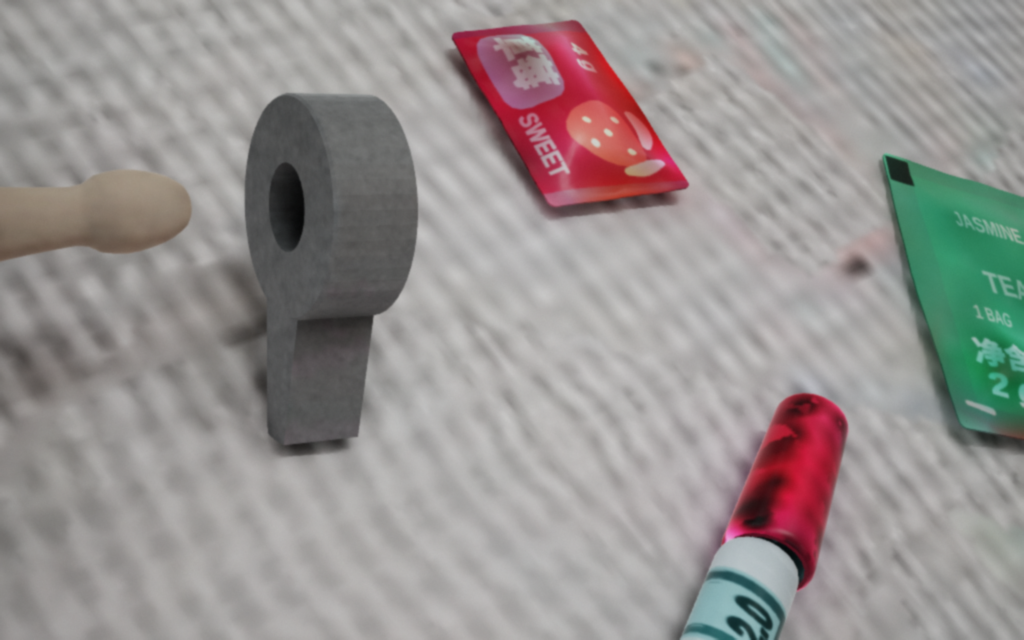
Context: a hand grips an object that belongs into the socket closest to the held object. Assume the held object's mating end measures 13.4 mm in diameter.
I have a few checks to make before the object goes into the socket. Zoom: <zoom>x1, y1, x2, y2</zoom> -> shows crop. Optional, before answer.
<zoom>0, 0, 530, 530</zoom>
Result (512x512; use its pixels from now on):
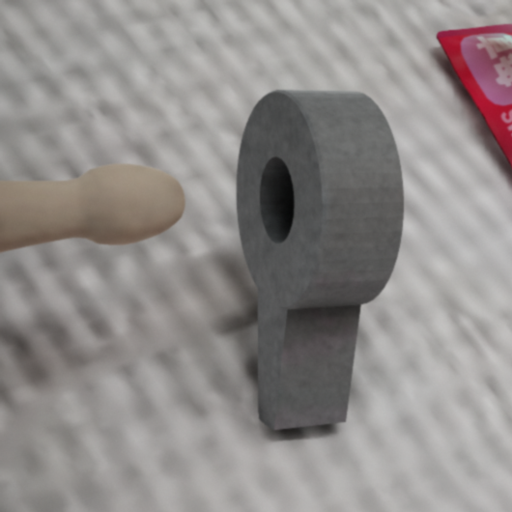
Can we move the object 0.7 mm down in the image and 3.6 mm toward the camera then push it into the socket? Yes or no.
No. That move goes the wrong way. Swing the object's back end 4° up in the image and 4° toward the camera, pivoting on its leading end. Move the object 0.7 mm down in the image and 3.6 mm away from the camera. Then guide it straight in.
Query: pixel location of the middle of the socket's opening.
(276, 200)
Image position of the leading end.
(183, 198)
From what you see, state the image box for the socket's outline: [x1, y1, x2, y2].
[259, 156, 294, 243]
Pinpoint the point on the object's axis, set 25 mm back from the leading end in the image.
(31, 212)
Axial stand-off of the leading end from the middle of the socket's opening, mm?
18.5 mm
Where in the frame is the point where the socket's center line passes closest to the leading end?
(176, 202)
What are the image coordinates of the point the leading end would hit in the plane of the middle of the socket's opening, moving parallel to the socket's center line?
(284, 195)
